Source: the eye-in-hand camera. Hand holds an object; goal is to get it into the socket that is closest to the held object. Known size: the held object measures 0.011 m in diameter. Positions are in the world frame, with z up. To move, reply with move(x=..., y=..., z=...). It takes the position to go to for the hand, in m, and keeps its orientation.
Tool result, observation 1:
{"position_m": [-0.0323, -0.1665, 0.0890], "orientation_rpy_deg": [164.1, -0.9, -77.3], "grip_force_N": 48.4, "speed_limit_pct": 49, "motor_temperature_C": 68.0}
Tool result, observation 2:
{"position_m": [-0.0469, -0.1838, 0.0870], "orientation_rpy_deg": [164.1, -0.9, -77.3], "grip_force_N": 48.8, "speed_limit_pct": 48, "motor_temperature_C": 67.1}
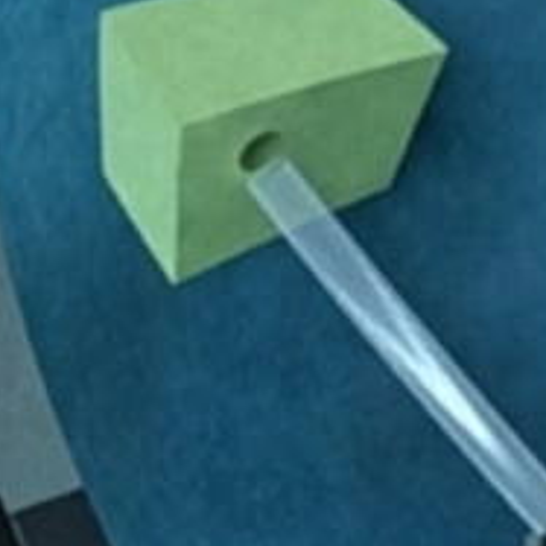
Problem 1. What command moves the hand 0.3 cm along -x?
move(x=-0.0499, y=-0.1838, z=0.0870)

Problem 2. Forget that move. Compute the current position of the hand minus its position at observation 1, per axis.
[-0.0146, -0.0173, -0.0020]

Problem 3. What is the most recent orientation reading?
[164.1, -0.9, -77.3]
